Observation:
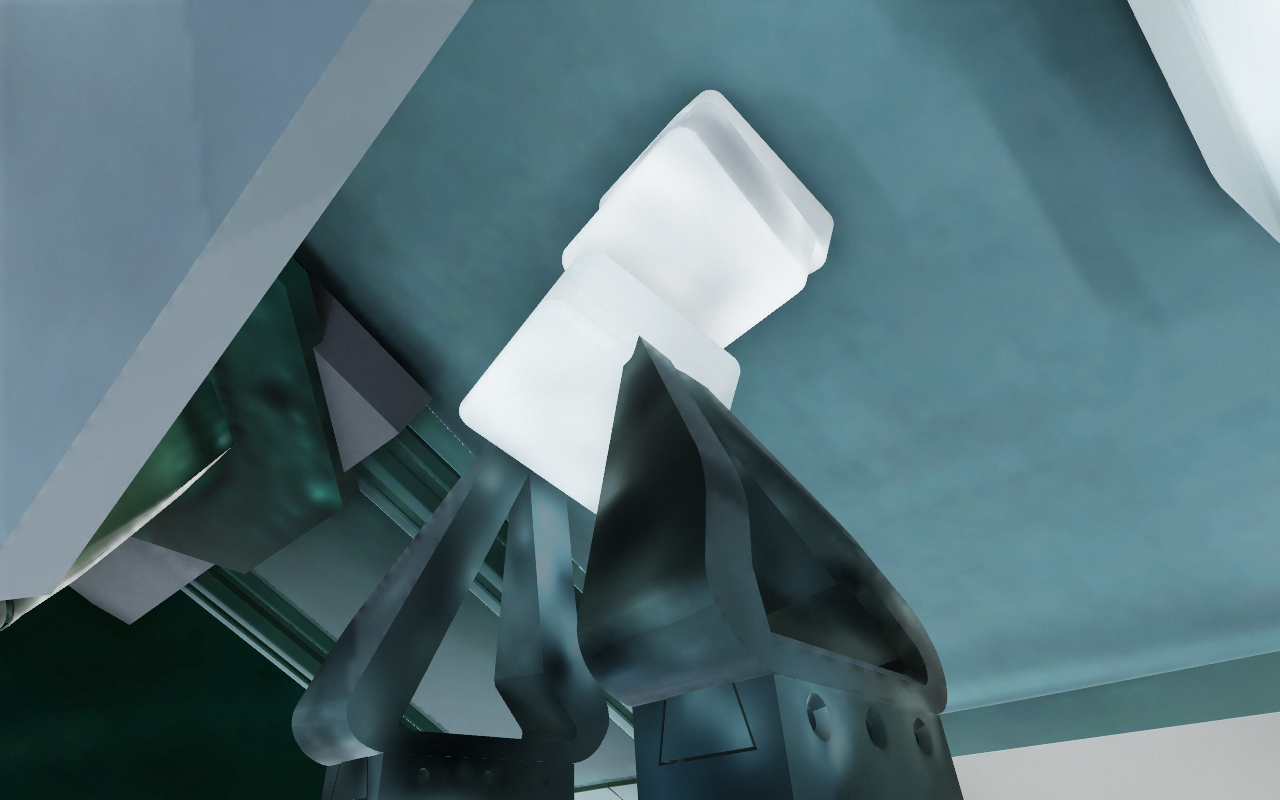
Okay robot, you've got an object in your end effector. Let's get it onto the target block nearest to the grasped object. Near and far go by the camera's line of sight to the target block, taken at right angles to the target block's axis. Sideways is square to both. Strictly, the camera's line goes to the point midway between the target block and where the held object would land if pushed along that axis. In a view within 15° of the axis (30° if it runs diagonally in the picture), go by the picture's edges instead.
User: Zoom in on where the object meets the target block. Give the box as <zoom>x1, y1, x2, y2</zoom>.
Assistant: <zoom>330, 0, 870, 540</zoom>
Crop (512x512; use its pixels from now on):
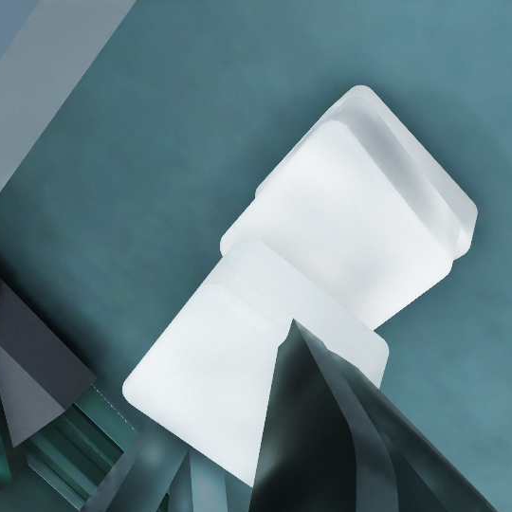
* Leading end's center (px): (270, 344)
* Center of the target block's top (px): (329, 255)
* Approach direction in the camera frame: [0.29, -0.55, 0.78]
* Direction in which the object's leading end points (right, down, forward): [0.27, -0.59, 0.76]
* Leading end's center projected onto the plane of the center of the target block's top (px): (280, 328)
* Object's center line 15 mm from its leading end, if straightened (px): (247, 381)
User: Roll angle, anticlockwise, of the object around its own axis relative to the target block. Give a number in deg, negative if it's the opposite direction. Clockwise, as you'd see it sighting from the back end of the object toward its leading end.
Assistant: 6
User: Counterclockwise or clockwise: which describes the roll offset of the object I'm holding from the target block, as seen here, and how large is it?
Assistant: Counterclockwise, 6°.
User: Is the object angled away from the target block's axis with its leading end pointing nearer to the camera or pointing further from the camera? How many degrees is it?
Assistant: 1° nearer
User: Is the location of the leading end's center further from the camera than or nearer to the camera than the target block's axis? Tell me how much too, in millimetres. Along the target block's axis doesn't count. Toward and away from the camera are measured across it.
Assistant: 23.0 mm further
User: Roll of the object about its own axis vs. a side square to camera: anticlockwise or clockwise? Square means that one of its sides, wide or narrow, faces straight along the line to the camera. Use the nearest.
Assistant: Clockwise
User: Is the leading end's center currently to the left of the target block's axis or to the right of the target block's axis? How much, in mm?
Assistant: 0.6 mm left
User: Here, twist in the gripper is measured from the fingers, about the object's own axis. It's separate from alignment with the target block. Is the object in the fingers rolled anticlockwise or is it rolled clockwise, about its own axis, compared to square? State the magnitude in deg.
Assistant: 11° anticlockwise
